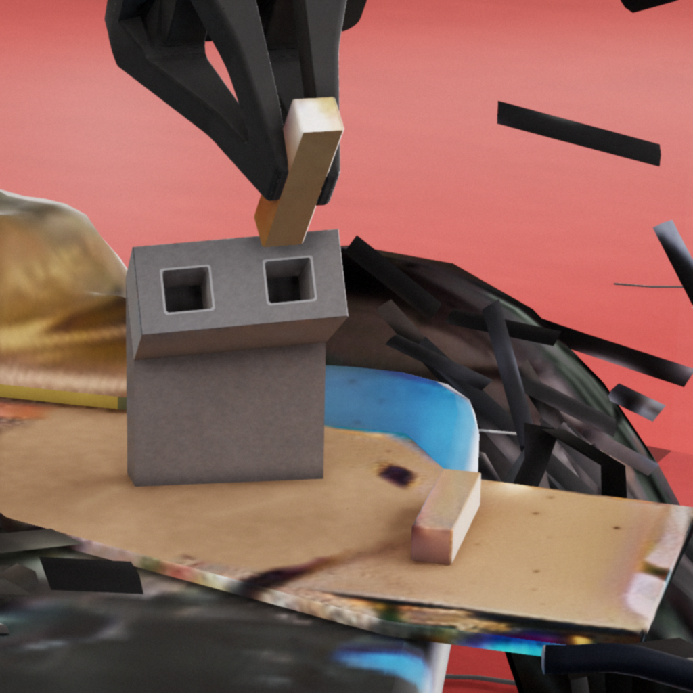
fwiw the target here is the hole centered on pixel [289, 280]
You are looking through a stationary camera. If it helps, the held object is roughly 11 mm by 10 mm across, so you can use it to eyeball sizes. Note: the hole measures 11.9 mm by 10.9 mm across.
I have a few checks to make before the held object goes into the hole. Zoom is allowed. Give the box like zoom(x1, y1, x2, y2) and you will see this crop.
zoom(210, 110, 430, 330)
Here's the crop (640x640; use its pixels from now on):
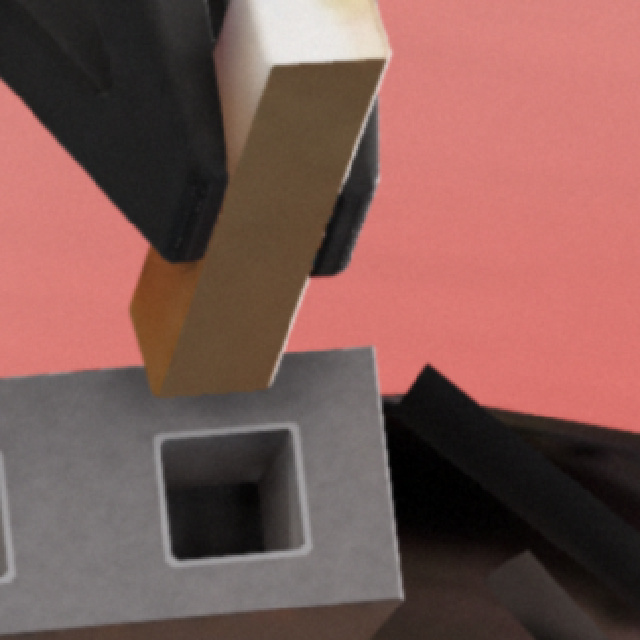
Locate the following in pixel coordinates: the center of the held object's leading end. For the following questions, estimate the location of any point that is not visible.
(198, 351)
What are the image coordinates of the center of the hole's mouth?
(232, 494)
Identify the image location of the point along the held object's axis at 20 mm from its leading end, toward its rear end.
(245, 214)
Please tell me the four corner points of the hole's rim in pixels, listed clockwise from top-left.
(159, 440), (292, 428), (305, 549), (172, 561)
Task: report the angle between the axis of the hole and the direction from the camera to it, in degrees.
11 degrees
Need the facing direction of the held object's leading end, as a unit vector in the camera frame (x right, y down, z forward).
[-0.23, 0.54, 0.81]
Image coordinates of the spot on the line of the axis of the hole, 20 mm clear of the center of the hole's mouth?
(256, 456)
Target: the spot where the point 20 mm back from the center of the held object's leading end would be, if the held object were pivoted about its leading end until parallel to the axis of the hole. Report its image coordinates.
(221, 308)
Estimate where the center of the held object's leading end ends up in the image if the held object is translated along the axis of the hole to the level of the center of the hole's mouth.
(192, 362)
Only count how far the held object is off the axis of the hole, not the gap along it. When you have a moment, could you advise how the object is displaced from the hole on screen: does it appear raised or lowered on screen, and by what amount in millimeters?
Raised, 11.8 mm
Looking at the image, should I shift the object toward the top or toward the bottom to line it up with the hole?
Shift it toward the bottom of the image.
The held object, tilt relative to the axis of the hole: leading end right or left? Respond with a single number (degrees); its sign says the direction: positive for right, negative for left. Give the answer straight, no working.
-6
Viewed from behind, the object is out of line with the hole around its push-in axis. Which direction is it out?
Counterclockwise
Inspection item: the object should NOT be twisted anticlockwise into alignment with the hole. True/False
True
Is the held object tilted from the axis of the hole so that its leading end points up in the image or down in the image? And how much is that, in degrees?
Down, 25 degrees
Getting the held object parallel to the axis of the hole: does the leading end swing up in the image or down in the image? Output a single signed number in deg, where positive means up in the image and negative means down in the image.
+25
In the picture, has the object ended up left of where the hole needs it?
Yes
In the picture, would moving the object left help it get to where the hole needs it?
No
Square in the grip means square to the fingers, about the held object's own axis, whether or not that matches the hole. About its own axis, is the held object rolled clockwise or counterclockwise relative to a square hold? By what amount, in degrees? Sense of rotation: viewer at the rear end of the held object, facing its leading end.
Clockwise, 2 degrees
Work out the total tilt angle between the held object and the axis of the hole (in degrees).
26 degrees
